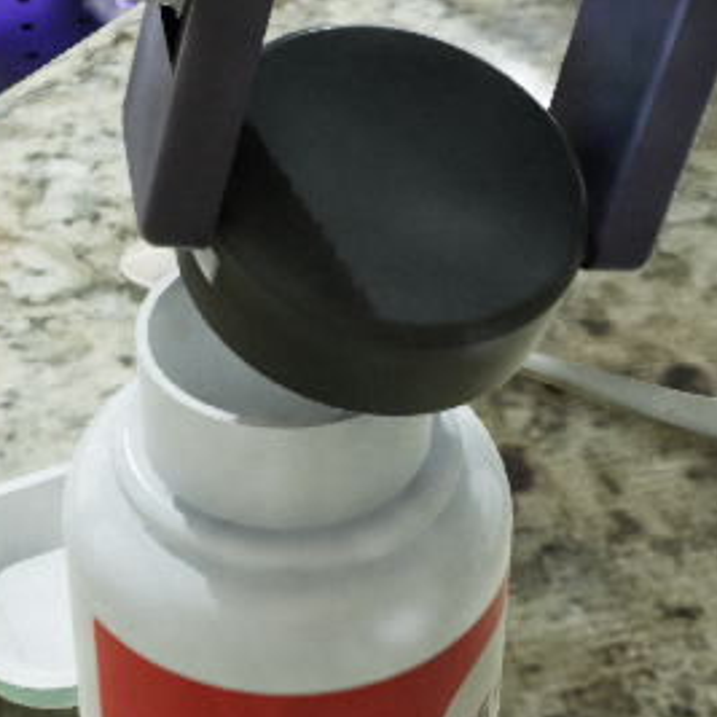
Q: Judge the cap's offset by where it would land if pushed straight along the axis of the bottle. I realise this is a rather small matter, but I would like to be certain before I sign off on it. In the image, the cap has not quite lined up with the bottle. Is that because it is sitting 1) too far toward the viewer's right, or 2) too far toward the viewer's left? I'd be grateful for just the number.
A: 1
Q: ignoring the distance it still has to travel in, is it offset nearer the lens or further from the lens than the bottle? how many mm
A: further from the lens, 1.0 mm
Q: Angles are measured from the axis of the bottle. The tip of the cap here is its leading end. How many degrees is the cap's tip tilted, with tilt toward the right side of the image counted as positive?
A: -13°
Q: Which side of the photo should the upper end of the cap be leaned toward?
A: The left.
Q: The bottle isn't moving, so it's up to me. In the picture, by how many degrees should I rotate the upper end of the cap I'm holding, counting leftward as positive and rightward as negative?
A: 13°
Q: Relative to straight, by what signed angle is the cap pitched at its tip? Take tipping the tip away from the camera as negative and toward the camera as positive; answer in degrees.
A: -16°
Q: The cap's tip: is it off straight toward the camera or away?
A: Away, by 16°.
